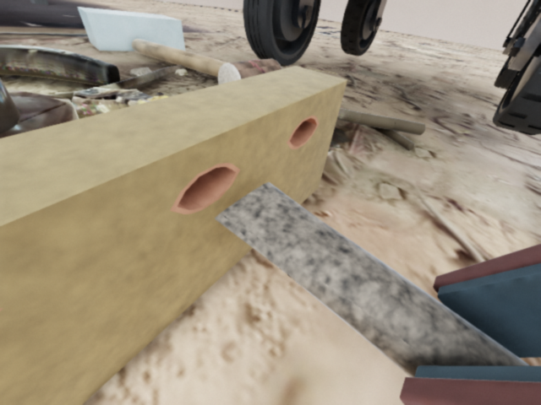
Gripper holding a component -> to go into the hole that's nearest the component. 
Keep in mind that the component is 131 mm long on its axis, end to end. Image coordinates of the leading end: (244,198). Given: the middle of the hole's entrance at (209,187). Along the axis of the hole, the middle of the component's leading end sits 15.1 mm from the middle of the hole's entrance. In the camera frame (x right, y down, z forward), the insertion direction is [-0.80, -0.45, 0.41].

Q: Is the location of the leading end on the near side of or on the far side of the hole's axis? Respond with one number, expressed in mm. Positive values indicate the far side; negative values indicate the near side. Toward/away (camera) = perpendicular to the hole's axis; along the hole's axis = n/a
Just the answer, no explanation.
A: -3
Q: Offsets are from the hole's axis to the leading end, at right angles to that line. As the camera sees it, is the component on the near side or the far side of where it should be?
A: the near side
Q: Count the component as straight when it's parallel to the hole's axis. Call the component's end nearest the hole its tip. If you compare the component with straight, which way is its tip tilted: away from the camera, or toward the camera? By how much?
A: Toward the camera, 6 degrees
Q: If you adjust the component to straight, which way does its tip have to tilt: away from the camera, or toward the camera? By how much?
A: Away from the camera, 6 degrees
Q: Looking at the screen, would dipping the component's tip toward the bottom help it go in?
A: Yes
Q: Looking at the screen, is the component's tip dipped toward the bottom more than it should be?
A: No
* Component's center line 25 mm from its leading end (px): (311,250)
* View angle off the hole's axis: 53°
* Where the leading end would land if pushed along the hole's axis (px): (208,177)
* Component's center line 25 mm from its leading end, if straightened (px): (316,240)
